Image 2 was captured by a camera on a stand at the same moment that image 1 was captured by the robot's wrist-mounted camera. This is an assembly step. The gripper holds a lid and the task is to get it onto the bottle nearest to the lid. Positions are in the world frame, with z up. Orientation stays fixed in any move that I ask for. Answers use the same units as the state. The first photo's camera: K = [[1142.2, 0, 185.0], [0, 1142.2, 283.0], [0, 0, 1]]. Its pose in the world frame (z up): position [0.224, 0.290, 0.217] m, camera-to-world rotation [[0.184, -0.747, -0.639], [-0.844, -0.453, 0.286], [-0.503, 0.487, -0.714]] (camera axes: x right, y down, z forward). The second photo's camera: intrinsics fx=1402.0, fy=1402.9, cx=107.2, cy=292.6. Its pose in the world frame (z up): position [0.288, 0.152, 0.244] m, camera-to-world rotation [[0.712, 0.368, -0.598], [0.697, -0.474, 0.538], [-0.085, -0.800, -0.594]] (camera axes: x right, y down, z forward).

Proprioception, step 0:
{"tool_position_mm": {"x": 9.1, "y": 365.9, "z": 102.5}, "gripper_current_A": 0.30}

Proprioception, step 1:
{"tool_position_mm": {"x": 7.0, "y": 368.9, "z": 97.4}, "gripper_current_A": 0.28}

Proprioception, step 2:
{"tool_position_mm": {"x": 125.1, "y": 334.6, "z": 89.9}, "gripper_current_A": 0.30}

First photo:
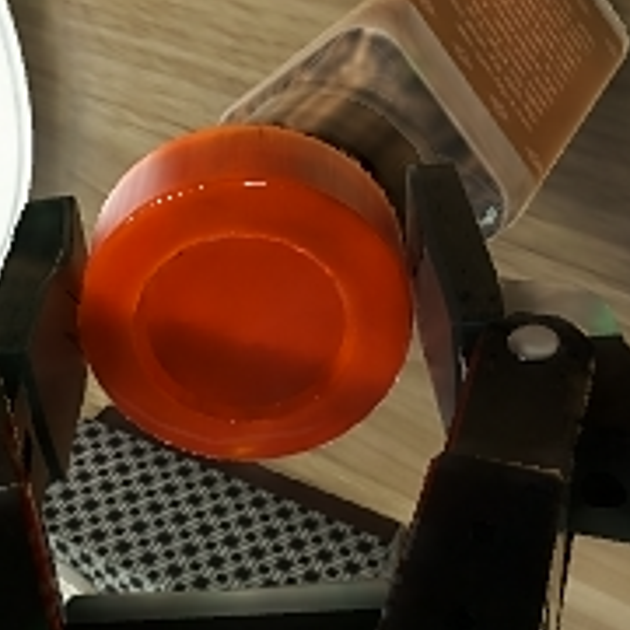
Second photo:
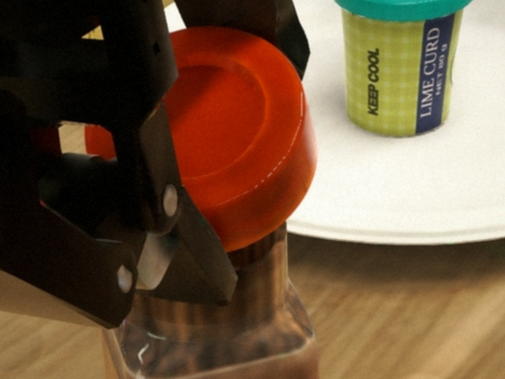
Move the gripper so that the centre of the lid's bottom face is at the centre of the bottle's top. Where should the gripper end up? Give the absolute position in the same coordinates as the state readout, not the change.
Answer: {"x": 121.9, "y": 334.0, "z": 72.2}

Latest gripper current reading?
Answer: 0.30 A

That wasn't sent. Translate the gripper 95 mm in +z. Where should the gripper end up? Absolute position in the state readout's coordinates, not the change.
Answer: {"x": 125.1, "y": 334.6, "z": 184.9}

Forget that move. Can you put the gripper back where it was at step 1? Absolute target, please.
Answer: {"x": 7.0, "y": 368.9, "z": 97.4}
